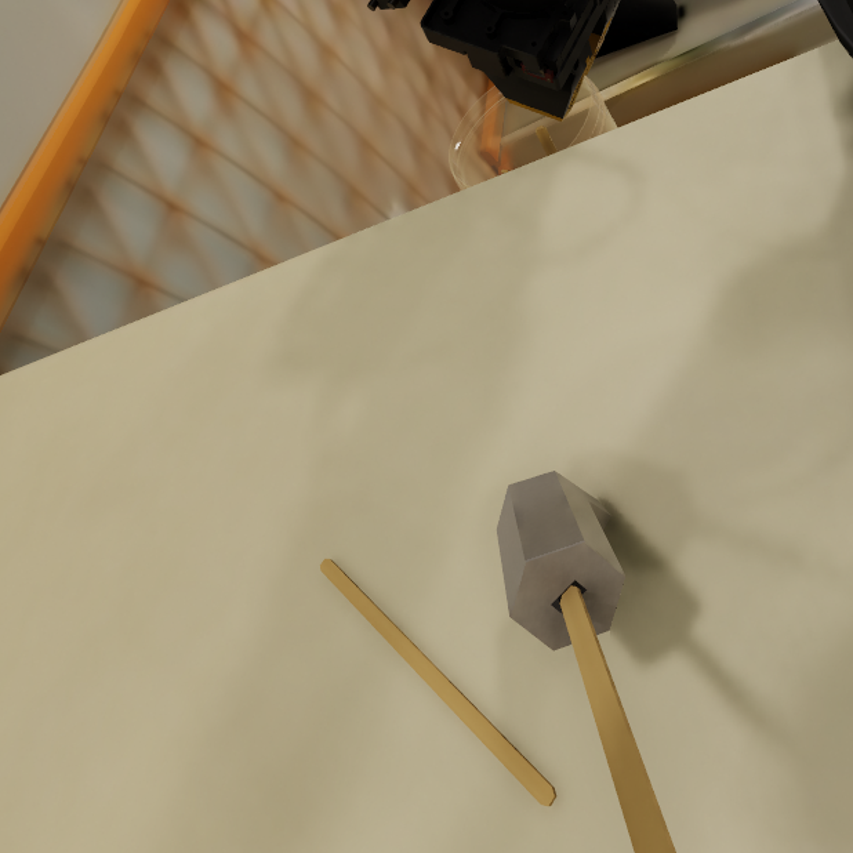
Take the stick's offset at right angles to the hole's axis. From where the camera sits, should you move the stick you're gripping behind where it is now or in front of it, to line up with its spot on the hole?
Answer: Behind
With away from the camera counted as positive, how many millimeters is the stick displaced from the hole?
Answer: -2 mm
